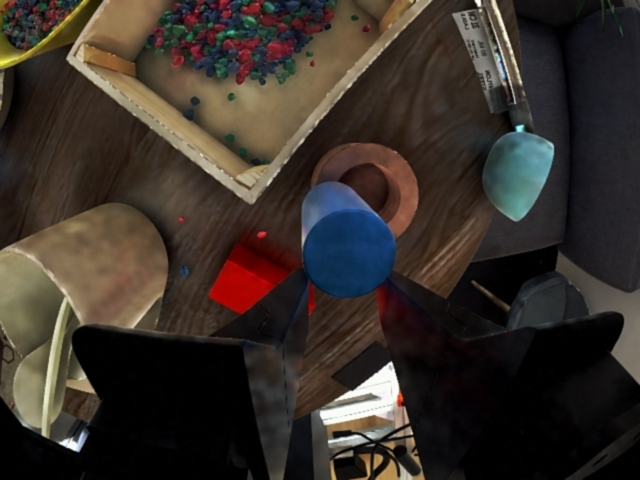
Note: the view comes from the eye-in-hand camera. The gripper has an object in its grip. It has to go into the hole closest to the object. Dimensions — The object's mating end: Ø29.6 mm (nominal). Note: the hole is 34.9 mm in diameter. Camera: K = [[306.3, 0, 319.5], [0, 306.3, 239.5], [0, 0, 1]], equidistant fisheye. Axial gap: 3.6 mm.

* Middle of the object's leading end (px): (331, 211)
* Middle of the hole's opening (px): (367, 197)
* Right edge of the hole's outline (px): (400, 197)
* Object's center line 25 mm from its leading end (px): (337, 224)
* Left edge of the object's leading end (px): (301, 211)
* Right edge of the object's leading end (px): (361, 210)
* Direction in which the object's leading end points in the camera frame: [-0.06, -0.32, 0.95]
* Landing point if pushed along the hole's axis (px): (331, 209)
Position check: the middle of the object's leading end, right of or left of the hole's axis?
Left
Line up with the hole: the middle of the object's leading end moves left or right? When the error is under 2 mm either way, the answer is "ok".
Right
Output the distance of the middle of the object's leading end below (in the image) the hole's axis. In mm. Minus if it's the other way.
6
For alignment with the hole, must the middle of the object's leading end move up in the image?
Yes
